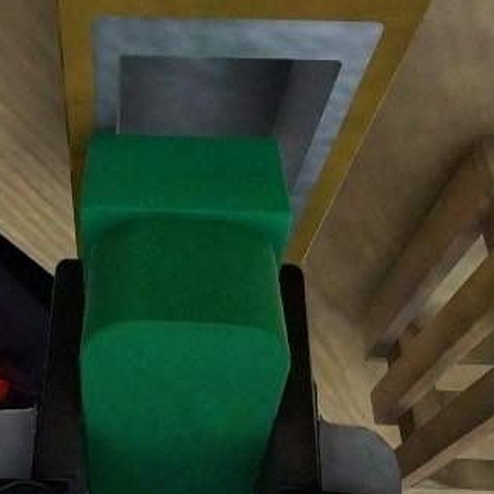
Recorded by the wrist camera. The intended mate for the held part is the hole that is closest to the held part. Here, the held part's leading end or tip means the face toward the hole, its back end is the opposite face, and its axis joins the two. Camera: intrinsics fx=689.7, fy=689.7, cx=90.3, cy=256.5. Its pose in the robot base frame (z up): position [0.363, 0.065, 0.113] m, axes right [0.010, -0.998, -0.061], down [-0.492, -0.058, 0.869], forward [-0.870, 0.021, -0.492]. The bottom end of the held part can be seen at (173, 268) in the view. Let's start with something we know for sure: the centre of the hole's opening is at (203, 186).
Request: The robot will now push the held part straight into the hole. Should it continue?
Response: No. Tilt the held part's back end 15° away from the viewer, pivoting on its leading end. Shift the held part 6.0 mm to the right and 12.2 mm toward the viewer. Then guide it straight in.
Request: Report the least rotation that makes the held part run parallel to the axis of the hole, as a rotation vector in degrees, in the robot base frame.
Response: [1, -15, 0]
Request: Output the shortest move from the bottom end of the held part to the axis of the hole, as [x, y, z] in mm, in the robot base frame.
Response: [12.9, -4.3, 0.0]
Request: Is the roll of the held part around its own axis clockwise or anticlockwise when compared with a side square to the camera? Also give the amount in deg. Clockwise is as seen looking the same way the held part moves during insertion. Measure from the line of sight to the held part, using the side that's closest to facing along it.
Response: Clockwise, 3°
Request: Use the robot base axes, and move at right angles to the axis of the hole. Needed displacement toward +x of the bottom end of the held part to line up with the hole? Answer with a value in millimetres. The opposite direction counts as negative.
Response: +12.9
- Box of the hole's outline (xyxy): [114, 54, 343, 271]
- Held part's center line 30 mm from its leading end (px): (174, 398)
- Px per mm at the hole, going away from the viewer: 3.1
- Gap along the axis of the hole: 10.9 mm
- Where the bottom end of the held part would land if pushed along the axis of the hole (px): (173, 221)
